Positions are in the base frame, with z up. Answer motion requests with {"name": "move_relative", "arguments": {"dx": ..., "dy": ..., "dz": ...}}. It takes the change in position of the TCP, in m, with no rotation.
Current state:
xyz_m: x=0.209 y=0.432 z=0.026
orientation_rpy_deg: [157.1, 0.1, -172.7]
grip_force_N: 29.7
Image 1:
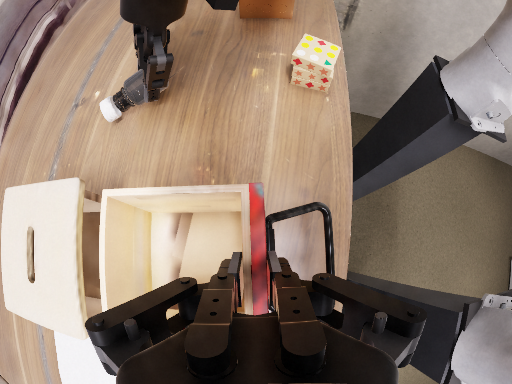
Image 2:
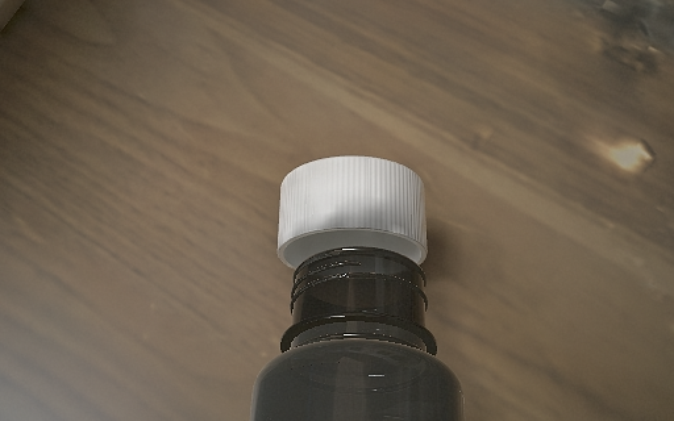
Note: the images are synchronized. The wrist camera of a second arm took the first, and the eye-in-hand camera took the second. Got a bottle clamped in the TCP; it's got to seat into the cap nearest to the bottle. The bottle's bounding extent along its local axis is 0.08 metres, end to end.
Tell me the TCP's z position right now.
0.026
